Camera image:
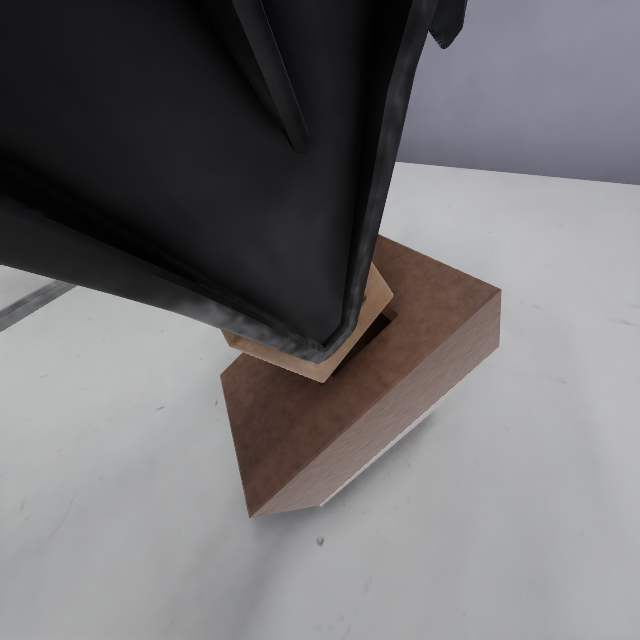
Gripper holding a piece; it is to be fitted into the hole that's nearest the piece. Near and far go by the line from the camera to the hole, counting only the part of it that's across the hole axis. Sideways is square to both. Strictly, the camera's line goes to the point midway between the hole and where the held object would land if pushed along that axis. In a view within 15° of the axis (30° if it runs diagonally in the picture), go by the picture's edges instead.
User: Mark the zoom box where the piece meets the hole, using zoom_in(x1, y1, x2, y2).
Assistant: zoom_in(260, 230, 480, 450)
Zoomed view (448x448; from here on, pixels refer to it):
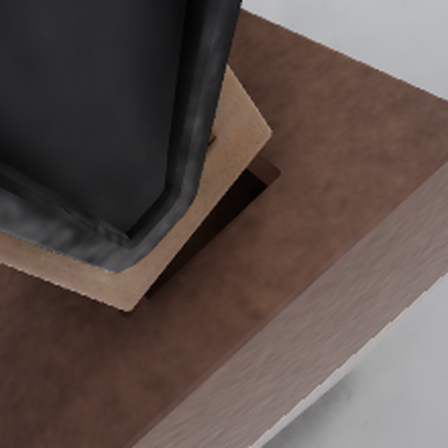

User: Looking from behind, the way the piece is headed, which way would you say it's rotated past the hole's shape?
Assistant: Counterclockwise.

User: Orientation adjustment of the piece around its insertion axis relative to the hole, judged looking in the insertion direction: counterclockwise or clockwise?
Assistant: clockwise

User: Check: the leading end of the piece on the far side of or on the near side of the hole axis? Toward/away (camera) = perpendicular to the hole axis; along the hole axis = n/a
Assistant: near side

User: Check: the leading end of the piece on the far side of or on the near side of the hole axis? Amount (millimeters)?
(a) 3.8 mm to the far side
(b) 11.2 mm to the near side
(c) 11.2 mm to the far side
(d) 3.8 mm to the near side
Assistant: d

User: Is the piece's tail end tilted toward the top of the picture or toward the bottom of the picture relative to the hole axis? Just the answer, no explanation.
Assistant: down
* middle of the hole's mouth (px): x=148, y=187
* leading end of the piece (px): x=135, y=172
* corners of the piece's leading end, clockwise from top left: x=138, y=64, x=276, y=133, x=130, y=315, x=31, y=200
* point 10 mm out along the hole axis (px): x=117, y=157
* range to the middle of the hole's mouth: 8.0 cm
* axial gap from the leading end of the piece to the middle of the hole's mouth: 8.8 mm
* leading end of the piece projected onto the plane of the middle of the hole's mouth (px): x=162, y=197
